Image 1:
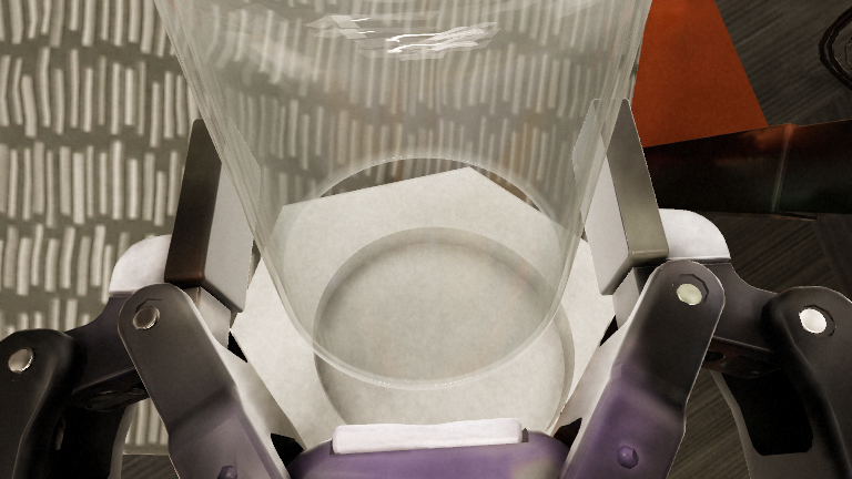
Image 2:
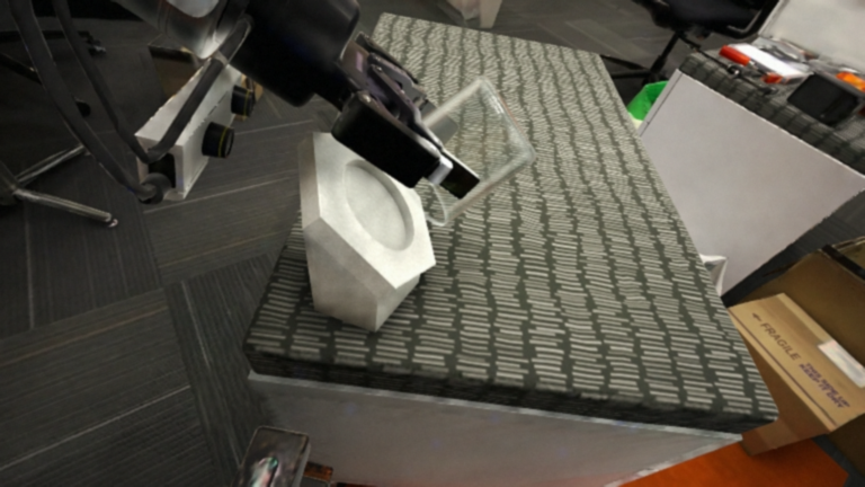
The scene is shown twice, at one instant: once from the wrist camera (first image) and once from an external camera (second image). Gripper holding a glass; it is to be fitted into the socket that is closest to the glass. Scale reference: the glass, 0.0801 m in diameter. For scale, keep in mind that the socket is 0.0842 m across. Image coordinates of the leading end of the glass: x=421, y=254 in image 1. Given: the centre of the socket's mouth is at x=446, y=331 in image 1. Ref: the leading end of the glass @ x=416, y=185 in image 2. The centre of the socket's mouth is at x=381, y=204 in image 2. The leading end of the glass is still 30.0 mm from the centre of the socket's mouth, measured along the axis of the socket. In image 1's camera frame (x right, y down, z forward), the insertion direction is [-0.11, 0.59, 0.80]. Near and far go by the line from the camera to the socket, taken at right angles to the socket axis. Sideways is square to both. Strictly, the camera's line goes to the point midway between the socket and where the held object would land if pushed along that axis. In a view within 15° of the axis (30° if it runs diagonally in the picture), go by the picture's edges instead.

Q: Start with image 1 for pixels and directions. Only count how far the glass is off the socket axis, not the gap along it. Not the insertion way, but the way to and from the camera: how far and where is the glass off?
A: 6.0 mm too far from the camera
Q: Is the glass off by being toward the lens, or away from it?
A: Away from the lens, 6.0 mm.
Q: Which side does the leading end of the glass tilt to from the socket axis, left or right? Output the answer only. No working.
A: Right
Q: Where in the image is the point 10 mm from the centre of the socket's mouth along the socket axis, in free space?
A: x=450, y=316
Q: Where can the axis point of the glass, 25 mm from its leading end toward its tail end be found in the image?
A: x=418, y=195
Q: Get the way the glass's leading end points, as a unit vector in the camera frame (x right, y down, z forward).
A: [0.02, 0.60, 0.80]
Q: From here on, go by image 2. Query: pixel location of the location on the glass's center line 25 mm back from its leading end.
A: x=440, y=167
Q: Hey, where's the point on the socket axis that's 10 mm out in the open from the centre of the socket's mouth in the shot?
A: x=390, y=198
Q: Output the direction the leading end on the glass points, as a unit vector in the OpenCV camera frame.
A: [-0.79, 0.51, 0.33]
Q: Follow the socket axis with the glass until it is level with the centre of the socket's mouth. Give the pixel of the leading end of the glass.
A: x=389, y=202
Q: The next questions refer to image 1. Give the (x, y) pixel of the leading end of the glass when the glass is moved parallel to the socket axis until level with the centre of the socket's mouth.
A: x=412, y=305
